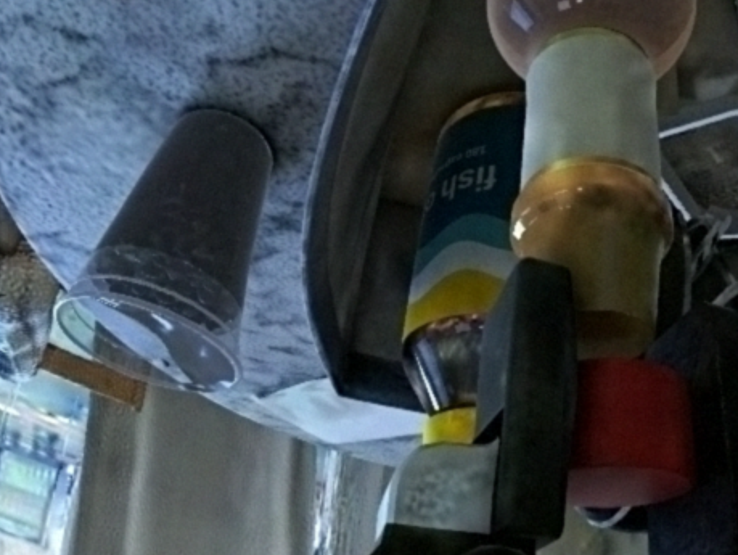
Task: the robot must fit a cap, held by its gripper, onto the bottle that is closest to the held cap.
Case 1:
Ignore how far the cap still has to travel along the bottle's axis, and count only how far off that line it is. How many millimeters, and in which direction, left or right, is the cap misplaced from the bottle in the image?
1.8 mm, right

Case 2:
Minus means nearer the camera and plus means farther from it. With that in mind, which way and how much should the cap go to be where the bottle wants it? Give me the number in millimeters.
-2.6 mm

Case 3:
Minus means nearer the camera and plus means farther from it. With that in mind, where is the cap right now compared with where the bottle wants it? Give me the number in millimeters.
+2.6 mm

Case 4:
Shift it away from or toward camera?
Toward
